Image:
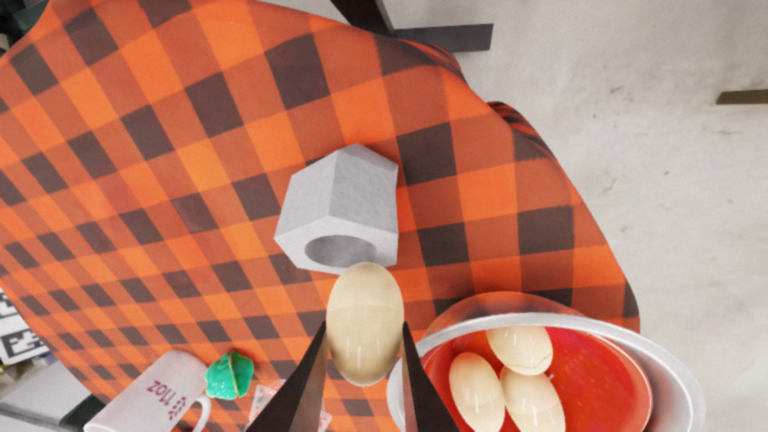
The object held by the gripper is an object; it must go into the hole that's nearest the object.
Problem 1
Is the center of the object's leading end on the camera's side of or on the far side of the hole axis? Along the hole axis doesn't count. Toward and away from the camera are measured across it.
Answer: far side

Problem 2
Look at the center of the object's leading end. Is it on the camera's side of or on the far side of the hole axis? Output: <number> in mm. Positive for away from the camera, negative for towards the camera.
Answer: 7.8
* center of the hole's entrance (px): (341, 253)
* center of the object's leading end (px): (366, 264)
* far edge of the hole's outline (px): (342, 267)
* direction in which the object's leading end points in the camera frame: [-0.03, -0.82, 0.57]
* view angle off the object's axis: 67°
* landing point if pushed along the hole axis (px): (366, 259)
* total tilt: 1°
